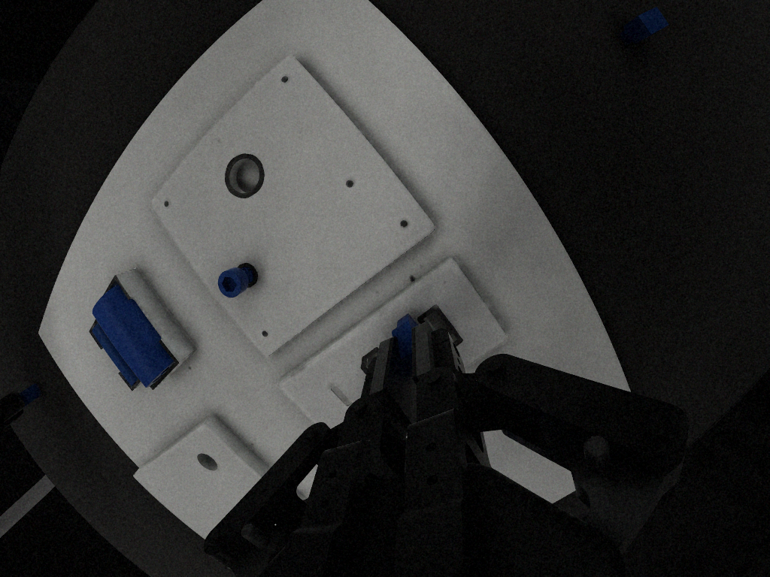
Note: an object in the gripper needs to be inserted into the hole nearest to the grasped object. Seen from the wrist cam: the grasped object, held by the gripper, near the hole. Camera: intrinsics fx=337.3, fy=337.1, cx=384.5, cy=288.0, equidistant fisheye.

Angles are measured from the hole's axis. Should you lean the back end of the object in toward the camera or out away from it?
toward

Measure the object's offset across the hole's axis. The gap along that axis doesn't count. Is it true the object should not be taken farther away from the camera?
No

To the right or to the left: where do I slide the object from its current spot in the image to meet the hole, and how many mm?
To the right, 12 mm
